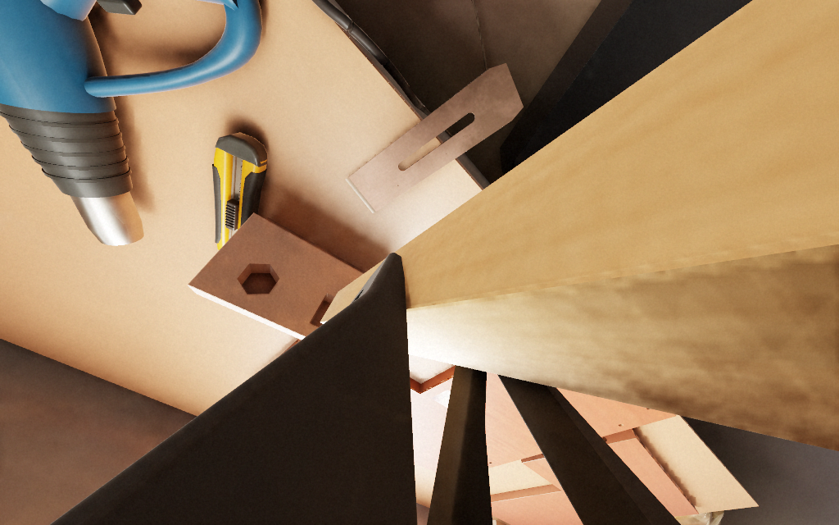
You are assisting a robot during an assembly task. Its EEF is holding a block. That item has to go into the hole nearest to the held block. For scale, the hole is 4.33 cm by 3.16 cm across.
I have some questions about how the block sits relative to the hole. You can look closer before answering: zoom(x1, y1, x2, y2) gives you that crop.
zoom(260, 190, 440, 370)
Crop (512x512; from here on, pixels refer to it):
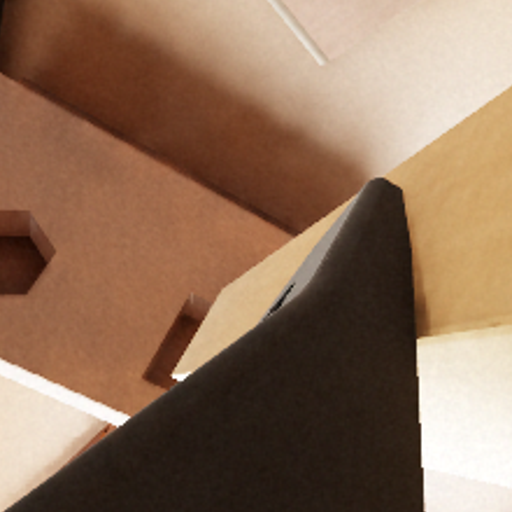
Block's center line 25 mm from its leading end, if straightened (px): (285, 348)
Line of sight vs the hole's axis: 14°
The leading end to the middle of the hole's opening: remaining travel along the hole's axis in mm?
Unclear when looking along the axis: about 45 to 72 mm. A look from the side would help.
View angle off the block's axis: 12°
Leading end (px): (259, 363)
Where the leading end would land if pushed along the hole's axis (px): (222, 384)
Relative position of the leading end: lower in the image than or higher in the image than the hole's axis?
Lower
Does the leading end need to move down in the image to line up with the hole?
No
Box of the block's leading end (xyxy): [170, 287, 340, 439]
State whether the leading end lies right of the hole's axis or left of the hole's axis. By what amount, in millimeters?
Left, 0.4 mm
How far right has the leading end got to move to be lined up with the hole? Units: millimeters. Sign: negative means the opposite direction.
0.4
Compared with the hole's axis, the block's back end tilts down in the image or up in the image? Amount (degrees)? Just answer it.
Down, 7°
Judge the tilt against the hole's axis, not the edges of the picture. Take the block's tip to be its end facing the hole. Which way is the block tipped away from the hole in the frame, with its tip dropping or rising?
rising
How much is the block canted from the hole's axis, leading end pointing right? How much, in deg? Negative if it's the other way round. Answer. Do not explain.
2
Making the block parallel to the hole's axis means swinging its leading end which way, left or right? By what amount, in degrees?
Left, 2°
